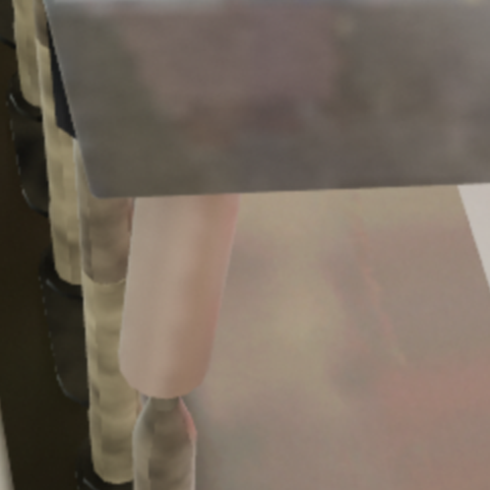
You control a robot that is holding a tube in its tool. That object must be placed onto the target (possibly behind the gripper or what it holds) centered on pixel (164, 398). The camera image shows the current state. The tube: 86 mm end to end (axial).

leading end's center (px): [164, 359]
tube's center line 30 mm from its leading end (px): [183, 229]
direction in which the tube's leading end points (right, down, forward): [-0.21, 0.59, 0.78]
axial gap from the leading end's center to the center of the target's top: 9.2 mm
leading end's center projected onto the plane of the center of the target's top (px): [163, 388]
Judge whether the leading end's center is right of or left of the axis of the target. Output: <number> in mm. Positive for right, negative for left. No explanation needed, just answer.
-0.1
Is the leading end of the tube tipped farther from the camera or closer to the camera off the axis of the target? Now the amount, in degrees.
closer, 6 degrees
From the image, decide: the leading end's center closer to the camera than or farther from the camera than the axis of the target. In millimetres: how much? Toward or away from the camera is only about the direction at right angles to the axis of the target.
farther, 1.5 mm
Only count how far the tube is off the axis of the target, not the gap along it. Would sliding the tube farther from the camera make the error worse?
Yes
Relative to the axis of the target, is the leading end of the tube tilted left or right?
left
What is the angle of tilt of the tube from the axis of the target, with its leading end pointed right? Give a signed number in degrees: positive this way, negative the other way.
-4
